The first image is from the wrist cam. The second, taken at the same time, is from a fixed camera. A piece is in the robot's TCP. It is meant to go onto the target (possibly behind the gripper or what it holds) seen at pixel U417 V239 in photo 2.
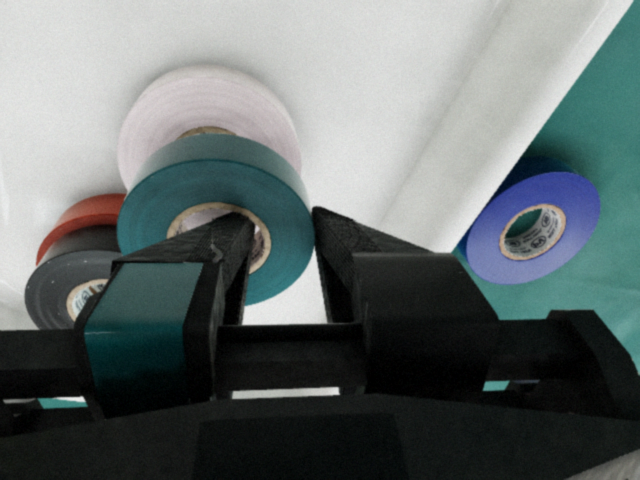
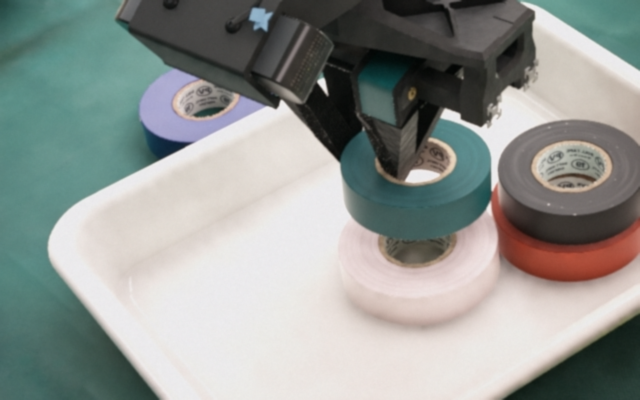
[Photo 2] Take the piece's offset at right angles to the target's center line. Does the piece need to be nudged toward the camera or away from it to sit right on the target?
Toward it
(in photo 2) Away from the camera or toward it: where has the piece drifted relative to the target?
Away from it
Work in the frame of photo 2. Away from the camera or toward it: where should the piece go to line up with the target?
Toward it
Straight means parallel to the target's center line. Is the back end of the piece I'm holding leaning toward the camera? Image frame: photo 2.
No.
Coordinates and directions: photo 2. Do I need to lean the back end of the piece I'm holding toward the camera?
Yes.
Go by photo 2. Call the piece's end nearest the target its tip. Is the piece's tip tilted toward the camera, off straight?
Yes.
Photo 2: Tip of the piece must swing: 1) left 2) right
2
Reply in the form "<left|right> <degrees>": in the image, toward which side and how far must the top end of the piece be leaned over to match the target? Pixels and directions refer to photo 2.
left 3
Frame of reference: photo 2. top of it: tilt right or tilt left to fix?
left
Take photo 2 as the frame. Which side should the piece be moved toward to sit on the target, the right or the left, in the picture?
left
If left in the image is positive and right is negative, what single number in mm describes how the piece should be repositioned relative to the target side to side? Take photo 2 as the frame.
+2.5 mm
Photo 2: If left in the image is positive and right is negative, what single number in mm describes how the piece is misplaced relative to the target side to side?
-2.5 mm
